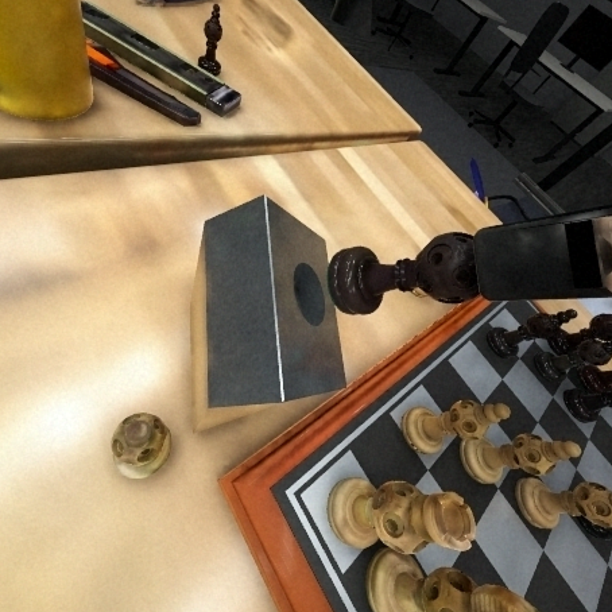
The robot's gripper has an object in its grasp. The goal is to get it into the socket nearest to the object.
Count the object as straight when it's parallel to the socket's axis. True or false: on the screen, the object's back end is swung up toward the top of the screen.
False
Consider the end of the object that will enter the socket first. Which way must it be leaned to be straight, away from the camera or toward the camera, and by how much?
Toward the camera, 17°
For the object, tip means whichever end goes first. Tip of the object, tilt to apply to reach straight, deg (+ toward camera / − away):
17°
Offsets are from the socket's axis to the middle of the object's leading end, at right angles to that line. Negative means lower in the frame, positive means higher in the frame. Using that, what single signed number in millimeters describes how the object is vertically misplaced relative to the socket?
+1.2 mm
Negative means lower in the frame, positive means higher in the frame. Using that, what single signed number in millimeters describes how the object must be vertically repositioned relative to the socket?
-1.2 mm
